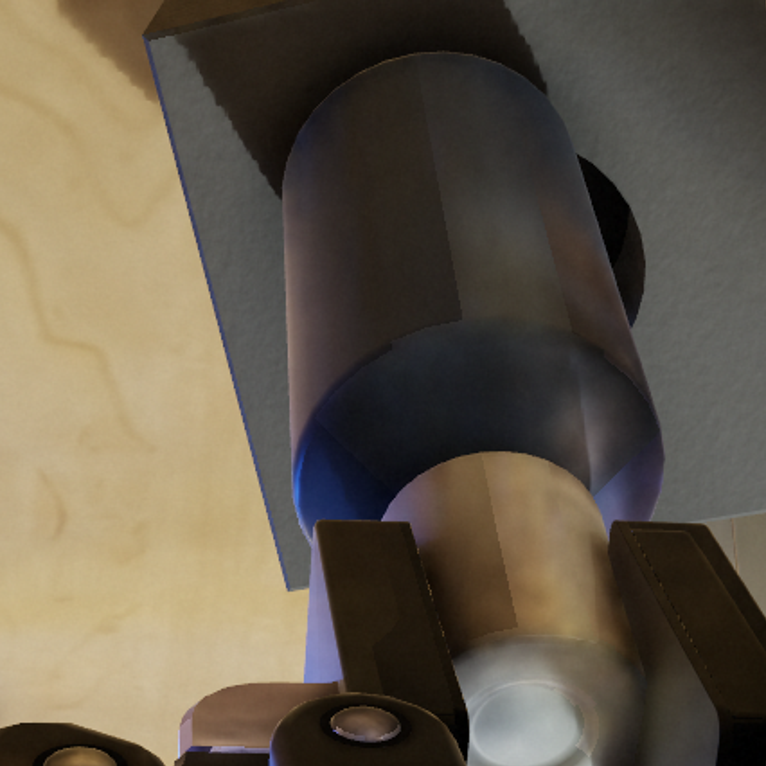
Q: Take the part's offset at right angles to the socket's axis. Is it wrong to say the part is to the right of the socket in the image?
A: Yes
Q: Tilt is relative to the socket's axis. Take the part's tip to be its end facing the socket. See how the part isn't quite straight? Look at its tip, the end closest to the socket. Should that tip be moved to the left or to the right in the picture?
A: Right
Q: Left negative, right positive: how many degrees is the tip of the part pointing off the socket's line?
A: -5.9°
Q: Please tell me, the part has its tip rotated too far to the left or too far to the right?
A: Too far to the left.
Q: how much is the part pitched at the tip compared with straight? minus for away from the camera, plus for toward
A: +8.6°
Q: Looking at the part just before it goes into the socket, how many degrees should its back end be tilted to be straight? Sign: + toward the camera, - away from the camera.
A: +8.6°
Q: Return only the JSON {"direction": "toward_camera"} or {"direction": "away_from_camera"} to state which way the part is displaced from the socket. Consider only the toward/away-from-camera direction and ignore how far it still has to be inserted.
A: {"direction": "toward_camera"}
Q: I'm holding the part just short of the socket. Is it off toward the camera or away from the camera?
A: It's off toward the camera.
